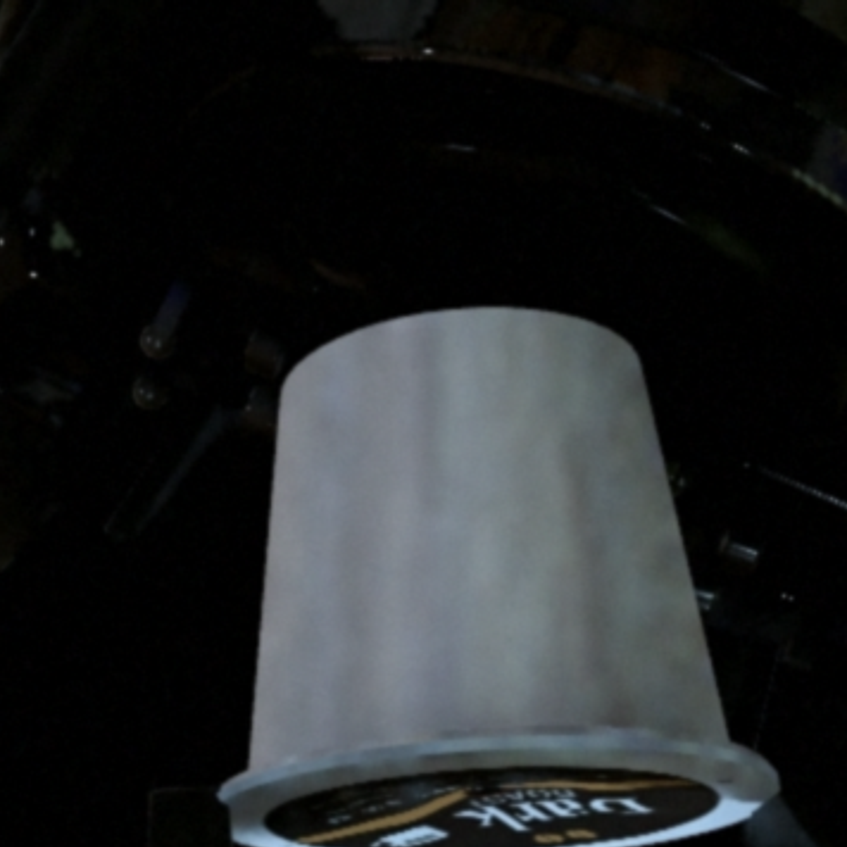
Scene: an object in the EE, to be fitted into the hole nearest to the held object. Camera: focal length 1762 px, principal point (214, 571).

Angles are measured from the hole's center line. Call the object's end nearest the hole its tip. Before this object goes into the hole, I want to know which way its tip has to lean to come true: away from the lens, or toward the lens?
Toward the lens
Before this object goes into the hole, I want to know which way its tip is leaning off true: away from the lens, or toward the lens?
Away from the lens
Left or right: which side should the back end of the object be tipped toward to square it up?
Left
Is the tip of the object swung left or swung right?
It's swung left.
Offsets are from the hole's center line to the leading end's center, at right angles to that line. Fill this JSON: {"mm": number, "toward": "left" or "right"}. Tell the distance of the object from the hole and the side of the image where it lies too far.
{"mm": 6.2, "toward": "left"}
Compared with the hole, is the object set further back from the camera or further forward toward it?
Further forward
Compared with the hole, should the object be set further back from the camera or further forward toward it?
Further back
